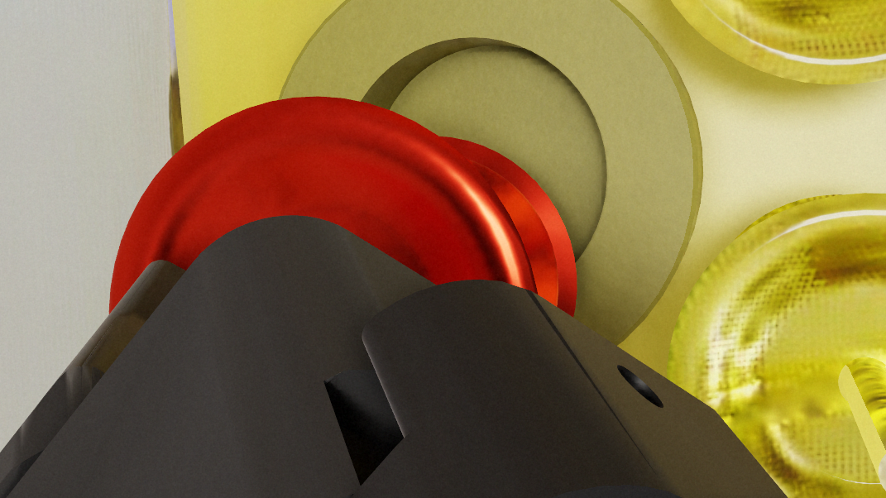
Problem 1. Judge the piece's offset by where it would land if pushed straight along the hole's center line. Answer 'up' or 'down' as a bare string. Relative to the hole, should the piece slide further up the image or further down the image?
up

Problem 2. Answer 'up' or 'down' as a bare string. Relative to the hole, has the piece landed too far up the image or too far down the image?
down

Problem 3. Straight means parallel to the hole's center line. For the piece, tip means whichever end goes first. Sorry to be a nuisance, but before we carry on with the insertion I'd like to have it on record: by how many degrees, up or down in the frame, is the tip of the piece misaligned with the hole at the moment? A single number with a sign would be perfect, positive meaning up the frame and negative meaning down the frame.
-2°

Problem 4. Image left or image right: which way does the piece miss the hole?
Image left
